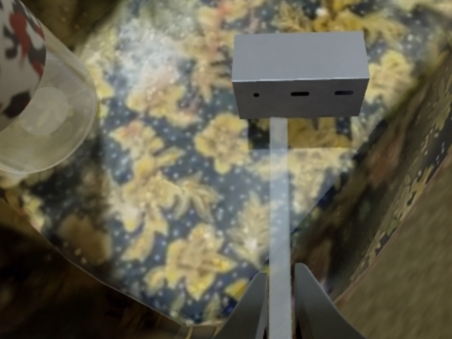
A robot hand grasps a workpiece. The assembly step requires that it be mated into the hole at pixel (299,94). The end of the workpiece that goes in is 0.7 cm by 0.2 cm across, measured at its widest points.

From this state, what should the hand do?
Twist the workpiece 11° counterclockwise, as seen from its tail end. Move the workpiece 9.0 mm right. Then push it straight in.
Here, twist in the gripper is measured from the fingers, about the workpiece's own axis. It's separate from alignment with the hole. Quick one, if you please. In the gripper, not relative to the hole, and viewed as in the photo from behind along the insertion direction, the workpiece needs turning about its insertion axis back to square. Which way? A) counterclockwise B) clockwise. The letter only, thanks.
A
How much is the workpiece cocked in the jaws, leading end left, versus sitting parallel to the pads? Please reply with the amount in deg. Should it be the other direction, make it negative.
0
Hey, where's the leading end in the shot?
[278, 118]
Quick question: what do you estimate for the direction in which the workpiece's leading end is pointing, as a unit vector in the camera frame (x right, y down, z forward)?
[-0.01, -0.89, 0.45]
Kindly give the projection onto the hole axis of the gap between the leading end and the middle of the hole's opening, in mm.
11.9
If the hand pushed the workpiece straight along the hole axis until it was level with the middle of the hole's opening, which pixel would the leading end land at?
[278, 94]
